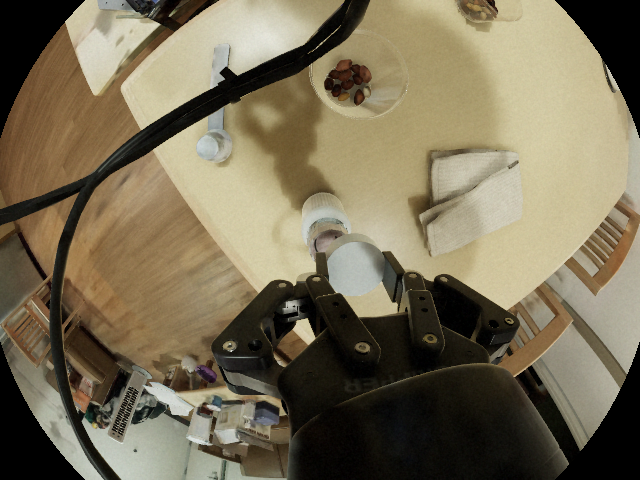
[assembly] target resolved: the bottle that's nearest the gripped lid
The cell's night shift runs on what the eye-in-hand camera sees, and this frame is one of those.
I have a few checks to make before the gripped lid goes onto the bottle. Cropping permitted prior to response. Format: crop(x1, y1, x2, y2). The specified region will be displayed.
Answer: crop(290, 180, 410, 300)
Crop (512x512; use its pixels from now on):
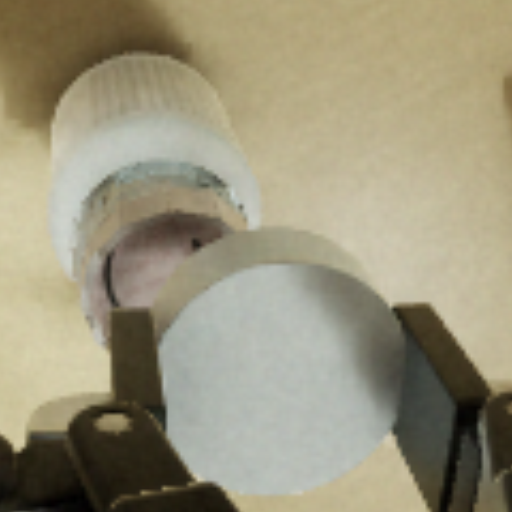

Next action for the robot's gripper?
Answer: Tilt the gripped lid's rear end 7.1° away from the viewer, pivoting on its leading end. Shift the gripped lid 14.6 mm to the left. Then slide it straight on.

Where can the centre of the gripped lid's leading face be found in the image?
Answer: [267, 343]

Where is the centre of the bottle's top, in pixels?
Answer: [174, 296]

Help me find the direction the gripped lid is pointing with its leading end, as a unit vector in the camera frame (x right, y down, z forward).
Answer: [-0.02, -0.35, 0.94]

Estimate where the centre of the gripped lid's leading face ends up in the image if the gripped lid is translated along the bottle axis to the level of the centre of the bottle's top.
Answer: [243, 275]

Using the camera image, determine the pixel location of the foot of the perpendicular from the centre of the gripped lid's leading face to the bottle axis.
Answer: [189, 366]
